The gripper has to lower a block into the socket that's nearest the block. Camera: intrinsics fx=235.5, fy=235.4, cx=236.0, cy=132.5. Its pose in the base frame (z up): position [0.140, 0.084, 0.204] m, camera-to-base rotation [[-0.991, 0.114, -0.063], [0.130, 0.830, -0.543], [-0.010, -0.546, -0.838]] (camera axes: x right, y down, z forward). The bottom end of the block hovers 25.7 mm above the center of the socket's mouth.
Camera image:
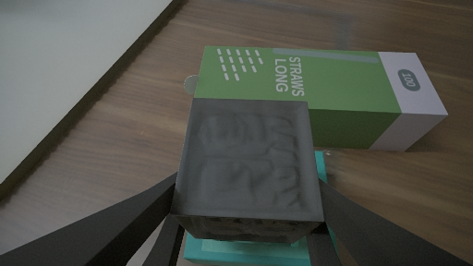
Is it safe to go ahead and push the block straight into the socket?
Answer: Not yet. Shift the block 7.9 mm right and 4.1 mm to the far side. Then guide it straight in.

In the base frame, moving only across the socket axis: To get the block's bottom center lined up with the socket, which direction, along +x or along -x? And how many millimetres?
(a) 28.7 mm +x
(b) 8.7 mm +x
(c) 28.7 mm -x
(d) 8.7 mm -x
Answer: d

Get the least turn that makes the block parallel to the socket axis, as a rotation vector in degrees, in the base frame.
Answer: [1, 0, 0]

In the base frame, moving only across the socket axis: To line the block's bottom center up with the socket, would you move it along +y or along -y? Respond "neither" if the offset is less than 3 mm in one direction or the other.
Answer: neither

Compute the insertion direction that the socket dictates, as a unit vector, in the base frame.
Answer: [0.00, 0.00, -1.00]

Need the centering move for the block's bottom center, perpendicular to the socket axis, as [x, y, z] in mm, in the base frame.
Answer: [-8.7, -1.6, 0.0]
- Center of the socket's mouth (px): (256, 200)
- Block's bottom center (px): (245, 192)
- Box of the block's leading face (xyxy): [194, 150, 294, 243]
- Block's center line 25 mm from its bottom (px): (246, 176)
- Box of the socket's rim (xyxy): [212, 163, 299, 246]
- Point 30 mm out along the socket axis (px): (259, 185)
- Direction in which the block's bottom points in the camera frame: [0.01, 0.54, 0.84]
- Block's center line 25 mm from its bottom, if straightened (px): (246, 175)
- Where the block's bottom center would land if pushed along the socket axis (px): (244, 204)
